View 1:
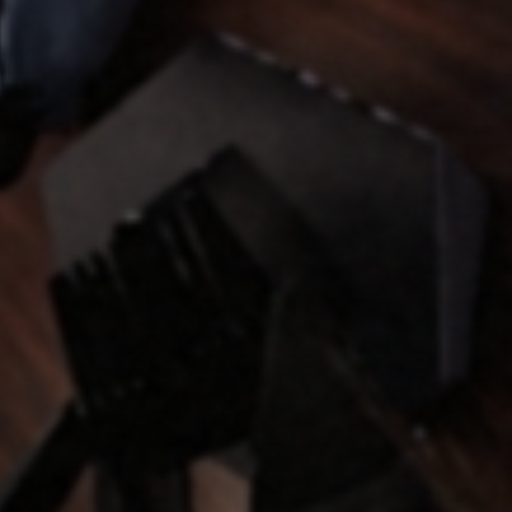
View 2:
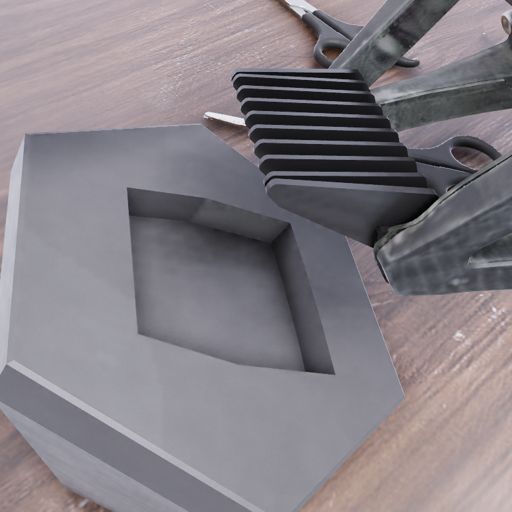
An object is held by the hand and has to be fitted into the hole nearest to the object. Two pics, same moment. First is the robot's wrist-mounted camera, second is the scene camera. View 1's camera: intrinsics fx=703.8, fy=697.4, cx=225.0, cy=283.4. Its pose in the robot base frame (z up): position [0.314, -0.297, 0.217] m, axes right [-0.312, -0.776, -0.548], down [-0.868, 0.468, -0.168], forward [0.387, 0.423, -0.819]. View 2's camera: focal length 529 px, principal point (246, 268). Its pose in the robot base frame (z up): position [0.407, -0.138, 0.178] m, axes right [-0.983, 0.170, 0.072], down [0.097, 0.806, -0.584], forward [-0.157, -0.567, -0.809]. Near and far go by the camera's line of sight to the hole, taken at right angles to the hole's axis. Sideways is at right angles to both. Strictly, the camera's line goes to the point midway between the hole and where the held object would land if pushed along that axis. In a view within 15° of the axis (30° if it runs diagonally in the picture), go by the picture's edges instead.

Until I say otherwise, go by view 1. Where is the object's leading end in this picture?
(190, 333)

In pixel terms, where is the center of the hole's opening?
(228, 276)

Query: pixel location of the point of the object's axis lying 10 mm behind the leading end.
(177, 351)

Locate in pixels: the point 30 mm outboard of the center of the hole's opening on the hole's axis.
(185, 309)

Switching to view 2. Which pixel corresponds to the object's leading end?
(330, 183)

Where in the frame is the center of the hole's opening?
(231, 274)

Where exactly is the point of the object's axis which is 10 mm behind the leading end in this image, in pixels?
(361, 152)

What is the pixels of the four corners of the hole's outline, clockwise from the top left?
(125, 174), (291, 223), (337, 375), (139, 354)

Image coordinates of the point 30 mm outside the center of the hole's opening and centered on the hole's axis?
(298, 204)

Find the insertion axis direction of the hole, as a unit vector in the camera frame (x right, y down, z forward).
[-0.54, 0.56, 0.63]

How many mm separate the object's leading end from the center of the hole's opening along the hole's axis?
37.4 mm

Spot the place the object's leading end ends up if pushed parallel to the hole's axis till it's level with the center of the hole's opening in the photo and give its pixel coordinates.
(244, 272)

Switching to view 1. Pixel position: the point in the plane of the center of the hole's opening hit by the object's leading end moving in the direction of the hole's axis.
(242, 287)

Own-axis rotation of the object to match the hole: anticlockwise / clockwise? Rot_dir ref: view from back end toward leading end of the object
Anticlockwise

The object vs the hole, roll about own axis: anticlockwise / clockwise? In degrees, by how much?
3° clockwise

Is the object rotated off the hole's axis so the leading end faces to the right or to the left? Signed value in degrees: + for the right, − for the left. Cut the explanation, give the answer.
-7

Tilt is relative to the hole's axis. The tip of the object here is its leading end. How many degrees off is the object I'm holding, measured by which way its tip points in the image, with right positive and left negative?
-7°

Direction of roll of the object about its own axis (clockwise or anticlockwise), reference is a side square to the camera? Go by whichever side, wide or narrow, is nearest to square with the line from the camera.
Clockwise

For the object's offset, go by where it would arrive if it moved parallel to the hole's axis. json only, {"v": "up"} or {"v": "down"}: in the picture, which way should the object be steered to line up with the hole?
{"v": "up"}

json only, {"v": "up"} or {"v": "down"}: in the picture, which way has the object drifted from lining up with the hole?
{"v": "down"}

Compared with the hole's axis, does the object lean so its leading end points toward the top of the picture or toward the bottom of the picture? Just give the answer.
Up

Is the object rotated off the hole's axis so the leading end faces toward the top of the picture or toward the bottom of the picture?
Up
